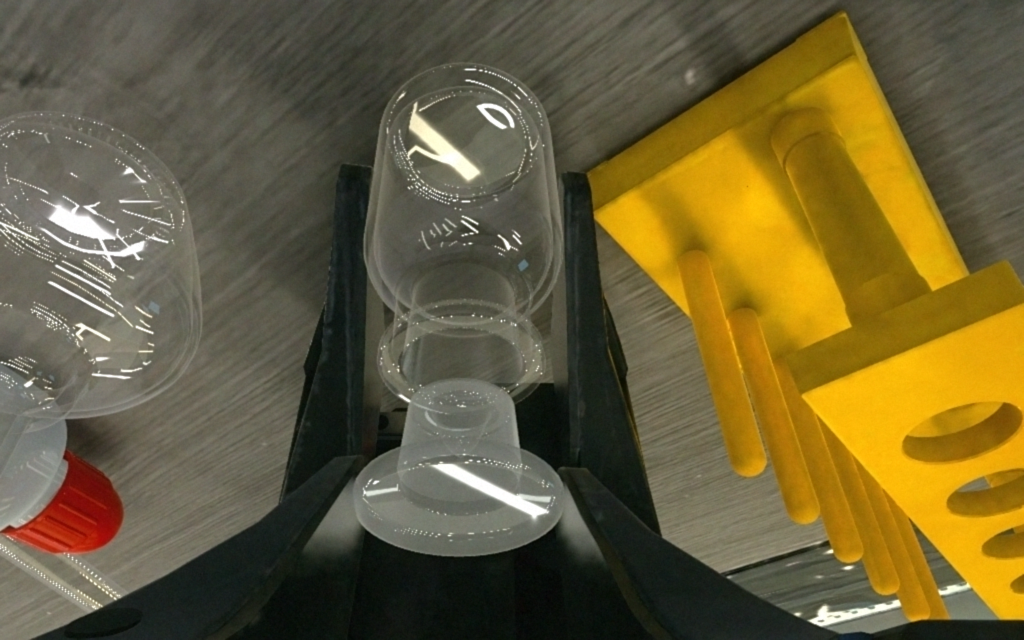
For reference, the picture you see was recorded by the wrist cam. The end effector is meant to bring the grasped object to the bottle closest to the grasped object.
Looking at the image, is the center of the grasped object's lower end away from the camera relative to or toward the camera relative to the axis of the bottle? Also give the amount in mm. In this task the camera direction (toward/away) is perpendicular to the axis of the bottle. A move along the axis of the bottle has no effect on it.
Away, 8.4 mm
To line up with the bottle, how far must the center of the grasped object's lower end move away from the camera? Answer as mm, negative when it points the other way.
-8.4
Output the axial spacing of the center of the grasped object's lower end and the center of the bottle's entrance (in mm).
3.8 mm
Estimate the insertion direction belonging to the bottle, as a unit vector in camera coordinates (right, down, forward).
[-0.03, -0.75, 0.66]
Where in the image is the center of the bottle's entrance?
[462, 369]
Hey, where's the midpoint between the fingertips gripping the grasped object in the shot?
[460, 453]
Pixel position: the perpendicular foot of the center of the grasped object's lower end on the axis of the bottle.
[461, 385]
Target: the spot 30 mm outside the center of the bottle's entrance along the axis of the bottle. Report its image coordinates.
[459, 509]
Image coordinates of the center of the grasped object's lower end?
[461, 410]
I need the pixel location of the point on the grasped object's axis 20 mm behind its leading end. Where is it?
[459, 500]
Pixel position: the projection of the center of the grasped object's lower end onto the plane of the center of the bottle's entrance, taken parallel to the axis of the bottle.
[461, 394]
